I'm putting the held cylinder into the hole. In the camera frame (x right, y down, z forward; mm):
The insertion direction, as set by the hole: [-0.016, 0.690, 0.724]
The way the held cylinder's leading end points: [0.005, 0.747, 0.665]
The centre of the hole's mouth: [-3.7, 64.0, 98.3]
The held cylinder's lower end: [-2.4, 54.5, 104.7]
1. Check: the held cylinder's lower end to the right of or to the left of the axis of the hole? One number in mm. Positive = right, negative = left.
1
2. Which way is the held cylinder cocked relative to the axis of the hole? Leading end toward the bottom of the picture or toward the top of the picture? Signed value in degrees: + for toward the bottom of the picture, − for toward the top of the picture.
5
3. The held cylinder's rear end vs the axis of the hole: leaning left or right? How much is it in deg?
Left, 1°
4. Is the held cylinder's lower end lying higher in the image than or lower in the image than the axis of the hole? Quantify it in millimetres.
Higher, 11 mm
